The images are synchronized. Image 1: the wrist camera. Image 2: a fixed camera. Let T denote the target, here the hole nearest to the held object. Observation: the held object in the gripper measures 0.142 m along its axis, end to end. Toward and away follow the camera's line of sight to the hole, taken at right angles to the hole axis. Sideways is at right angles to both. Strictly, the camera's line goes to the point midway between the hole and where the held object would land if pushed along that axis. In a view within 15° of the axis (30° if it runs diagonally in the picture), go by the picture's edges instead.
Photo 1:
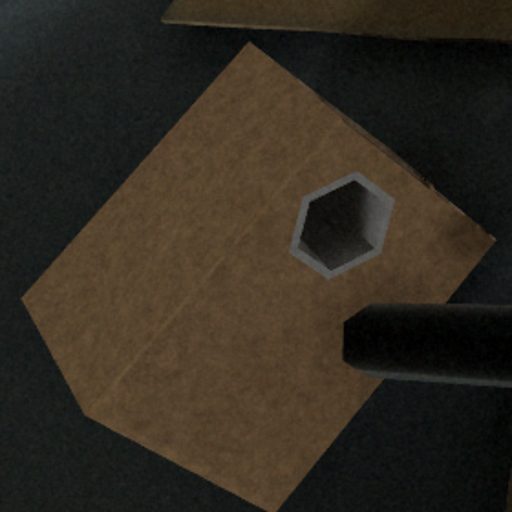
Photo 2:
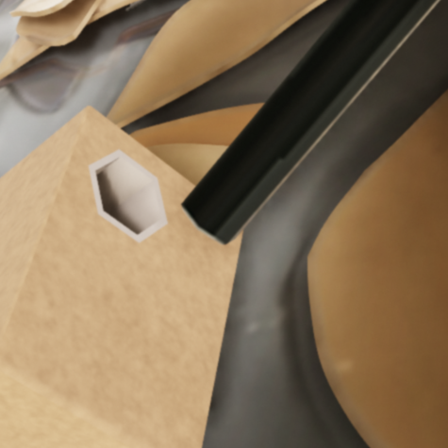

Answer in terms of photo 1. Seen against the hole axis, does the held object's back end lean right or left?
right
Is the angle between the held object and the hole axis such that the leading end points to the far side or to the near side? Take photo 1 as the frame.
far side
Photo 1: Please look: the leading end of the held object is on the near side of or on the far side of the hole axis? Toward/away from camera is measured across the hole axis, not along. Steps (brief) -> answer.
Photo 1: leading end at (366, 339), hole at (342, 225)
Photo 2: leading end at (205, 225), hole at (129, 195)
Let g be the gap along the axis, d the offset away from photo 1's camera, and s the offset to the right in photo 1
s ≈ -7.5 mm
In photo 1 it looks 12.1 mm out along the axis: 0.54 g + 0.84 d + 0.03 s = 12.1
In photo 2 it looks 5.7 mm out along the axis: 0.76 g + 0.19 d + 0.62 s = 5.7
Solving: g = 11.9 mm, d = 7.1 mm
=> far side
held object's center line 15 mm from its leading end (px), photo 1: (442, 343)
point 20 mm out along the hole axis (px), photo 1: (408, 288)
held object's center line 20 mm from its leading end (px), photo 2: (302, 109)
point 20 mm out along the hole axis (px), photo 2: (224, 126)
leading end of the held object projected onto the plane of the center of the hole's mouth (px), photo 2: (148, 262)
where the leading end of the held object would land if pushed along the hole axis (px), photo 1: (330, 300)
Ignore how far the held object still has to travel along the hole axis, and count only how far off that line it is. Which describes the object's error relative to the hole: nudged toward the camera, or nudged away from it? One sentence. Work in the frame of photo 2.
It's nudged toward the camera.
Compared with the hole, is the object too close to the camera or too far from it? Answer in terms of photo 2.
Too close
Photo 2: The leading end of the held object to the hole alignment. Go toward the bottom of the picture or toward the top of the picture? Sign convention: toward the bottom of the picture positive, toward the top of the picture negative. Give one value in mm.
-9.2
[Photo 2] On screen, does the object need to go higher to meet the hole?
Yes
